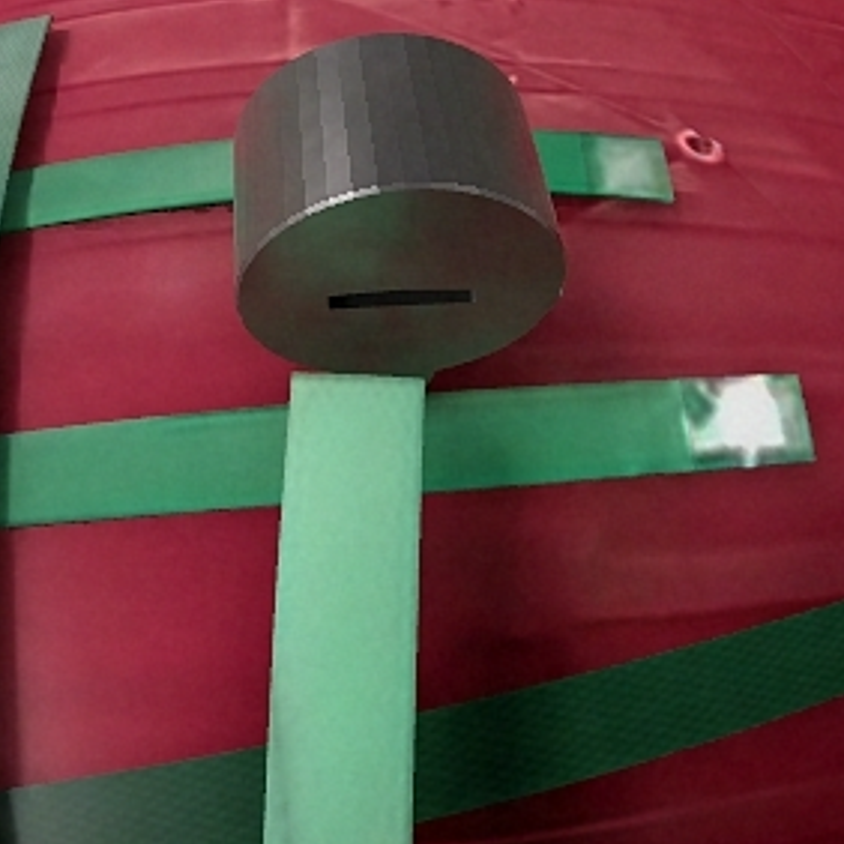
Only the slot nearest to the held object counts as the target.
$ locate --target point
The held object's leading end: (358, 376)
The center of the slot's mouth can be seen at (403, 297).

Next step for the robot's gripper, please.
Swing the held object's back end 7 deg to the right, pivoting on its leading end. Shift the held object 7 mm to the right and 3 mm toward the viewer. Then guide it straight in.
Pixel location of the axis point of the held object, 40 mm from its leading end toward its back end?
(343, 712)
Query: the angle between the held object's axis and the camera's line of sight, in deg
61 deg
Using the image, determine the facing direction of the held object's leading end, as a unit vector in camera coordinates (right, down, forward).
[0.03, -0.95, 0.30]
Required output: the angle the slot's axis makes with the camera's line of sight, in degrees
56 deg
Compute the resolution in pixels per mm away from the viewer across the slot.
4.5
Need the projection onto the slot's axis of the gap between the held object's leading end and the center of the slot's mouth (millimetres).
9 mm
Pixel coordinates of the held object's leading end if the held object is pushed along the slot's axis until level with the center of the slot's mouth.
(352, 315)
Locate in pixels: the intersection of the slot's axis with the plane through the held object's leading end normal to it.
(411, 359)
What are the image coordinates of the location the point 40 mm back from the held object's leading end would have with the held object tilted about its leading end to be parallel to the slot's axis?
(392, 711)
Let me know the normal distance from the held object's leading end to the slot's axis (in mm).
7 mm
